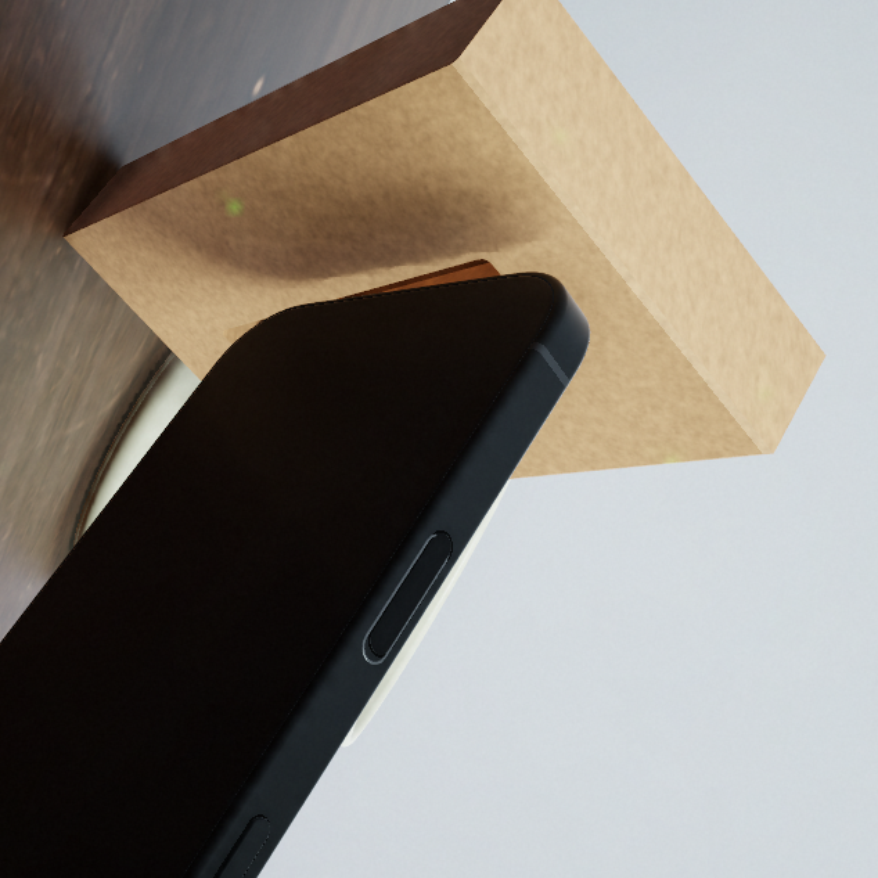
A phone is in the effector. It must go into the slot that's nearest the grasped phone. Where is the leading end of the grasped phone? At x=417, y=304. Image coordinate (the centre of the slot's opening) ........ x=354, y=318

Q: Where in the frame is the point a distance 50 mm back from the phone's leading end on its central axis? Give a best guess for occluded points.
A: x=234, y=563

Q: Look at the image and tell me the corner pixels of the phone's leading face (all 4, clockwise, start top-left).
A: x=279, y=304, x=553, y=262, x=583, y=305, x=307, y=338

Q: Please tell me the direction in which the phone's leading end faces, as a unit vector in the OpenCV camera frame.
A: [0.54, -0.73, 0.42]

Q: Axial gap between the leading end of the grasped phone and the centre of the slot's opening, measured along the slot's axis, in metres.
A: 0.0084 m

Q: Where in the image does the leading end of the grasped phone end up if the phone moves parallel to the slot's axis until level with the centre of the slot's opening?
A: x=444, y=265

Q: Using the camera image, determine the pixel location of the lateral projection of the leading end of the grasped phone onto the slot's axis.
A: x=328, y=354

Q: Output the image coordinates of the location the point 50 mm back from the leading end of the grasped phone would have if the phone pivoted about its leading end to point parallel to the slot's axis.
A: x=234, y=564

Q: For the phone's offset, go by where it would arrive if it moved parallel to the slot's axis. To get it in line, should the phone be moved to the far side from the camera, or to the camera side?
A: To the far side from the camera, 27.5 mm.

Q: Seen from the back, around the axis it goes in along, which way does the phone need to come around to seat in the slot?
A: Counterclockwise

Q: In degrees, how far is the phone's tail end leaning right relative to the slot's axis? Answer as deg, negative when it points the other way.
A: 0
